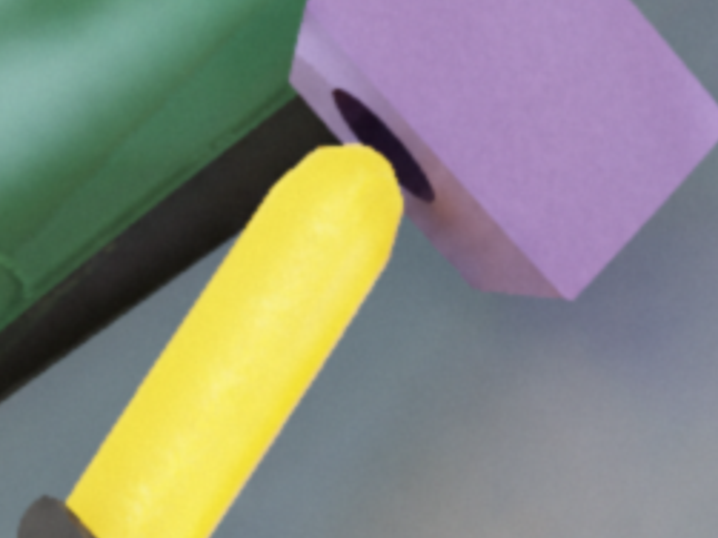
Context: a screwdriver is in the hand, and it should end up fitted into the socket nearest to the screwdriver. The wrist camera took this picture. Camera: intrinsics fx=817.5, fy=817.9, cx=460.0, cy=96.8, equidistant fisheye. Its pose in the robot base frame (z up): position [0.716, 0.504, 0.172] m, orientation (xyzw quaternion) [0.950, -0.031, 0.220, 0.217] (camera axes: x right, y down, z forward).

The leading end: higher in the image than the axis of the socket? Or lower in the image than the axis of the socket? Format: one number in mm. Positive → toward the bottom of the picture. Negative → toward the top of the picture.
0.5
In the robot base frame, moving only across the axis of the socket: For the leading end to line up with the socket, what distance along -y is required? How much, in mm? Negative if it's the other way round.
-0.3
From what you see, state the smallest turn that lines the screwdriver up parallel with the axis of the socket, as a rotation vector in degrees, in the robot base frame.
[6, -14, -5]
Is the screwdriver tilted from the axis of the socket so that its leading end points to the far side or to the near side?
Far side
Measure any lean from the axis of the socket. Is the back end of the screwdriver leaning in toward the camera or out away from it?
toward
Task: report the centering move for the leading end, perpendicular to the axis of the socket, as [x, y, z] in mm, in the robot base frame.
[-0.2, 0.3, -0.3]
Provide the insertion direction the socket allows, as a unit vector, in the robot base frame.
[0.86, 0.46, -0.20]
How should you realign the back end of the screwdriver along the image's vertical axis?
Tilt it up
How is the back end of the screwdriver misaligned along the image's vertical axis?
Tilted down
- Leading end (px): [373, 159]
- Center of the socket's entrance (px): [382, 146]
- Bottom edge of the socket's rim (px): [433, 203]
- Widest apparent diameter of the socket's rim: 151 px
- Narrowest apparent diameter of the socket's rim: 32 px
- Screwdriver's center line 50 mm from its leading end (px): [171, 455]
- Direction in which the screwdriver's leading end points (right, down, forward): [0.49, -0.74, 0.46]
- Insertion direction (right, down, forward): [0.71, -0.63, 0.32]
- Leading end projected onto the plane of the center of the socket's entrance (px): [384, 149]
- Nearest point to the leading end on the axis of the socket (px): [370, 157]
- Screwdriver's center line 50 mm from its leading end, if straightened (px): [113, 391]
